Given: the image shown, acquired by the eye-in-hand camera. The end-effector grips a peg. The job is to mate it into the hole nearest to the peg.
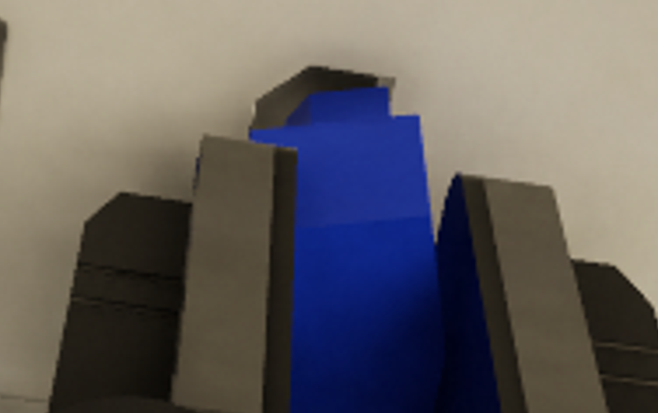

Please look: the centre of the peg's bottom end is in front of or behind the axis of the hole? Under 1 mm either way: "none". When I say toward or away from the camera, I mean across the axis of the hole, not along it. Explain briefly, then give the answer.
Leading end at (345, 187), hole at (307, 176)
Gap along the axis ≈ 1.0 mm
Pushed straight in, it lands at (345, 181)
Its miss has a component of 5.5 px away from the viewer
Scale that way ≈ 11.41 px/mm
Offset = 5.5 / 11.41 = 0.5 mm
Answer: none
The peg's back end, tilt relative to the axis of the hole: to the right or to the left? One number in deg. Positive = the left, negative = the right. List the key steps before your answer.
Leading end at (345, 187)
20 mm back along its center line: (352, 319)
If it were straight, that would be at (349, 323)
The difference has a component of 3.3 px to the right
At about 14.35 px/mm, that's 3.3 / 14.35 = 0.2 mm
Its back end leans asin(0.2 / 20) = 1° that way, so its leading end points to the left
Answer: -1
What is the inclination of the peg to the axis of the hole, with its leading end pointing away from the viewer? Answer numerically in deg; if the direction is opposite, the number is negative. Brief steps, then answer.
If it were straight, the peg would be seen about 28° from end-on
It's seen about 27° from end-on
Its back end leans 28 - 27 = 1° toward the viewer, so its leading end points away from the viewer
Answer: 1
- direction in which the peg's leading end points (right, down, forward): [-0.02, -0.39, 0.92]
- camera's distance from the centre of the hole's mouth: 18.8 cm
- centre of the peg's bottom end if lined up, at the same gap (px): (307, 182)
